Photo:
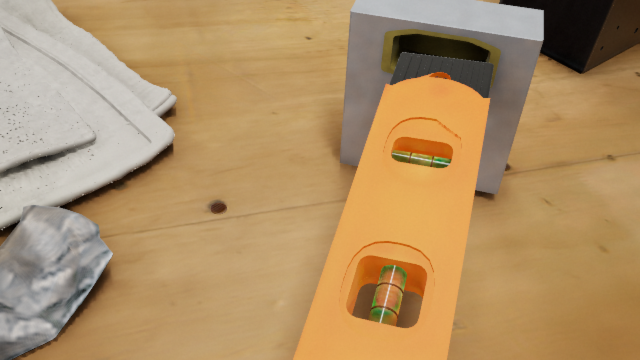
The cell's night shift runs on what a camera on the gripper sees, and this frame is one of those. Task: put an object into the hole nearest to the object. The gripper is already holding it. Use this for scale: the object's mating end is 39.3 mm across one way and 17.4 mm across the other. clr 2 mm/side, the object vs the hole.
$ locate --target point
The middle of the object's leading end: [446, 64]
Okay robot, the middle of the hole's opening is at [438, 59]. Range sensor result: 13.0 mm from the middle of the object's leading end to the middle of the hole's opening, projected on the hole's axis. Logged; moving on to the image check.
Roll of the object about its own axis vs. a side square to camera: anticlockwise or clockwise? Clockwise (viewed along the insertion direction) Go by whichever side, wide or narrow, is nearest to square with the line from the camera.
anticlockwise
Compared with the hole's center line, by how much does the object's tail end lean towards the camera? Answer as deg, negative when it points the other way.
-9
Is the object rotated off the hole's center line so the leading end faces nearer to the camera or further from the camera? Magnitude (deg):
nearer, 9°
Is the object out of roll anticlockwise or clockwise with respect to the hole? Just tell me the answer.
anticlockwise
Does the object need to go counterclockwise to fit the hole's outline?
No
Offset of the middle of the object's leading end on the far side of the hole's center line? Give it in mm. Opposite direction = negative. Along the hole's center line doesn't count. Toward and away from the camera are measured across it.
-5.5
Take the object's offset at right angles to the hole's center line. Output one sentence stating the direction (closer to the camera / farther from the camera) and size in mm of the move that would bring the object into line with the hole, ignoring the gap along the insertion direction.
Move it 5.5 mm farther from the camera.
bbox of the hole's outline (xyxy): [390, 33, 490, 84]
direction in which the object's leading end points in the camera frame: [0.28, -0.73, 0.62]
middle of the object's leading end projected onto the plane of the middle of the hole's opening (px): [449, 50]
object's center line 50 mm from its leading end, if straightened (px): [430, 129]
